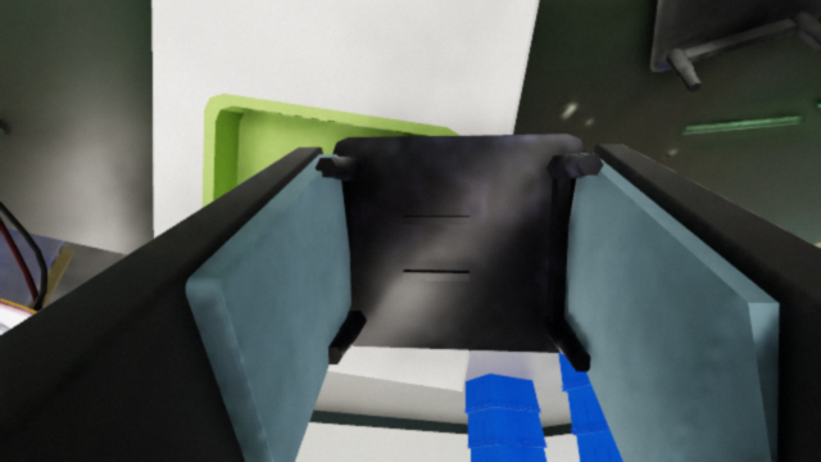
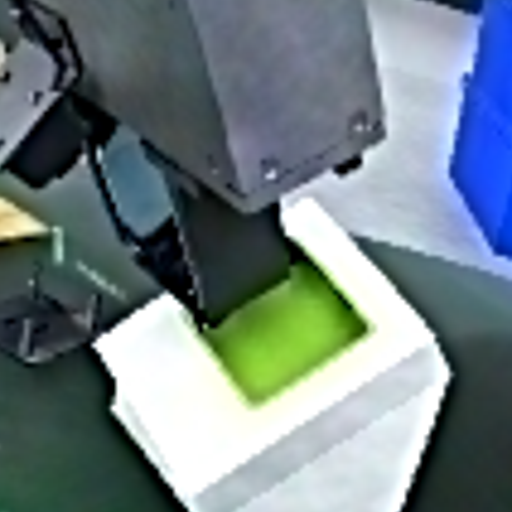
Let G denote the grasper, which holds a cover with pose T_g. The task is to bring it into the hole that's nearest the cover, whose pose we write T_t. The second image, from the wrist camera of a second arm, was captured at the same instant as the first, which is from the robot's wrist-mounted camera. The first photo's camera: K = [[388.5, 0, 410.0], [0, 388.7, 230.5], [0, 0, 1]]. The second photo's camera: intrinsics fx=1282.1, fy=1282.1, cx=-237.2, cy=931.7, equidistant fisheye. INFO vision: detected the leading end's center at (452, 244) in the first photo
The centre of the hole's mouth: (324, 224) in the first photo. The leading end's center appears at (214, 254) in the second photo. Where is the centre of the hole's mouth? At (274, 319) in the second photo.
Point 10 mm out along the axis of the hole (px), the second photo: (262, 300)
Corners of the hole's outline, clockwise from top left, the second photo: (183, 311), (293, 237), (372, 330), (252, 409)

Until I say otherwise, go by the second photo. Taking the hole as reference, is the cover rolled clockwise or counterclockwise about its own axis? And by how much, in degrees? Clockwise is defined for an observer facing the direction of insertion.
9 degrees counterclockwise

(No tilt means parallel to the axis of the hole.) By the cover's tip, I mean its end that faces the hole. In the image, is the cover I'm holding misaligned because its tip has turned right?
Yes

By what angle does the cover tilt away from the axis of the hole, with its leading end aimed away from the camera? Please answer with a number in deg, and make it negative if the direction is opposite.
4

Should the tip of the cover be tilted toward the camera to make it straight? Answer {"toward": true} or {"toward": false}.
{"toward": true}

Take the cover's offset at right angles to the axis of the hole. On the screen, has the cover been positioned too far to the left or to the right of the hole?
It has been positioned too far to the left.

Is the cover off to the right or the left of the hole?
It's off to the left.
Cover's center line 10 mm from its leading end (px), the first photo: (453, 254)
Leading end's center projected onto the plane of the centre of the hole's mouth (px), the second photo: (227, 274)
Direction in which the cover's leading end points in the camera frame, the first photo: [0.10, -0.14, 0.99]
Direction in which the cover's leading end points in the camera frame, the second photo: [0.69, 0.12, 0.72]
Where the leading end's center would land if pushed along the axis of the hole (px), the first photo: (449, 231)
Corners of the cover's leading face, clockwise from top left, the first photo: (334, 139), (580, 134), (569, 347), (341, 340)
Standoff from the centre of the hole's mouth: 10.7 mm

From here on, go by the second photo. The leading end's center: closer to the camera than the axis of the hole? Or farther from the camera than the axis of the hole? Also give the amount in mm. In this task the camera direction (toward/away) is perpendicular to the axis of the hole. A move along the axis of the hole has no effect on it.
26.9 mm farther

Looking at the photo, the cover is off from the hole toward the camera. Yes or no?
No
